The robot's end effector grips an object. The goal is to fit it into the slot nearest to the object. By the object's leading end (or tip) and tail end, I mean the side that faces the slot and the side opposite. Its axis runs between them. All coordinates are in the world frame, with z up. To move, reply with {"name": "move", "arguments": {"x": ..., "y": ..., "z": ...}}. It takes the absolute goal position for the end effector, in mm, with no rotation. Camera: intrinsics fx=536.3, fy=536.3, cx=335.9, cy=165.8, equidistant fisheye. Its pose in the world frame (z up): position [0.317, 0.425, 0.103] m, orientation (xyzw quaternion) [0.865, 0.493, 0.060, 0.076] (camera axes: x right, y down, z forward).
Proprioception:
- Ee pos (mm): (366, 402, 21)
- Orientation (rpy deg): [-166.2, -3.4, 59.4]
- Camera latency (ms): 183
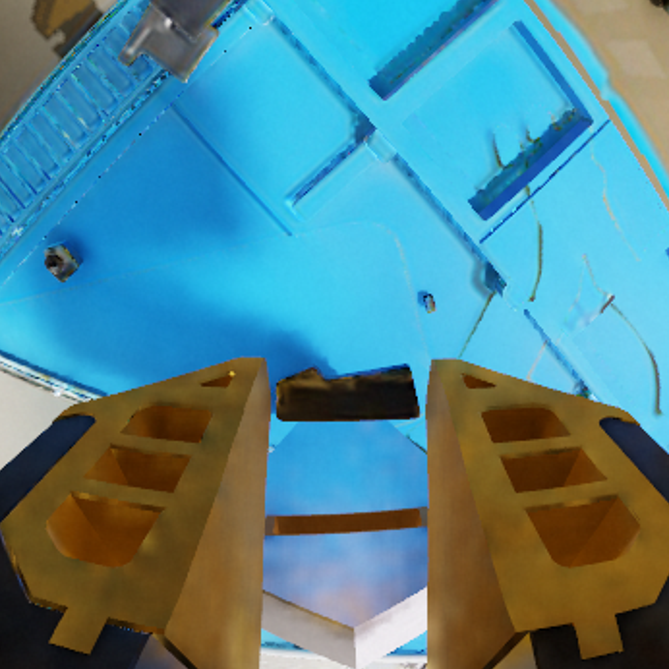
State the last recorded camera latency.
183 ms
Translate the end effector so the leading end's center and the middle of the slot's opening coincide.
{"name": "move", "arguments": {"x": 387, "y": 389, "z": 26}}
